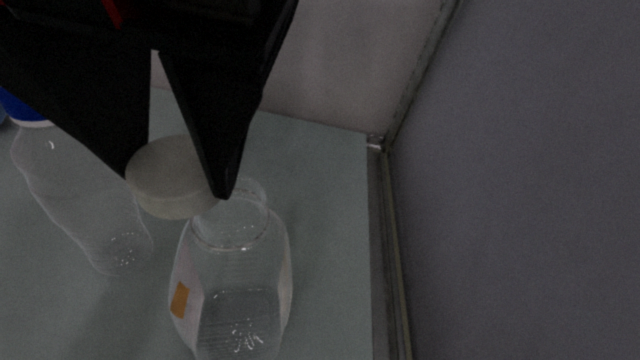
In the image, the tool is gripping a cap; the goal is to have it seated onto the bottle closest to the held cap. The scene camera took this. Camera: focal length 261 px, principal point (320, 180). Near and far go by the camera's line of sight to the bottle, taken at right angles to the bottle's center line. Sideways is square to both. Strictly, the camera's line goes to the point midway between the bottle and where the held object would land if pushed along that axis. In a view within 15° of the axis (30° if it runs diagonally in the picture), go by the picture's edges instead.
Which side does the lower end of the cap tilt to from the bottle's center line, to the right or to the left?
Right
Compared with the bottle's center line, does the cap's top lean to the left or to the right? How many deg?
4 deg left
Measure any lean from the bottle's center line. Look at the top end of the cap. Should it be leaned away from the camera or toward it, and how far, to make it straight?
Away from the camera, 4 degrees
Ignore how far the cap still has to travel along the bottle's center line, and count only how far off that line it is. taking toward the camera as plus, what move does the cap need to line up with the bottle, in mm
+12.0 mm
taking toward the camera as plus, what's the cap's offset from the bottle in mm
-12.0 mm
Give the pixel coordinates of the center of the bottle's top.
(229, 197)
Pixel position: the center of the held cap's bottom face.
(184, 184)
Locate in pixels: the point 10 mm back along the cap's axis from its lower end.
(180, 171)
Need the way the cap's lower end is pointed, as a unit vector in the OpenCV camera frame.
[-0.15, 0.64, 0.76]
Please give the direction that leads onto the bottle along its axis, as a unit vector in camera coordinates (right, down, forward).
[-0.18, 0.70, 0.69]
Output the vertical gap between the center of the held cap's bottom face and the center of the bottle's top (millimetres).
2.9
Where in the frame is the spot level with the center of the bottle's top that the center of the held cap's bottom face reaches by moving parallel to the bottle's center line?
(185, 187)
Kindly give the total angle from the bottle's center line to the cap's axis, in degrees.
6
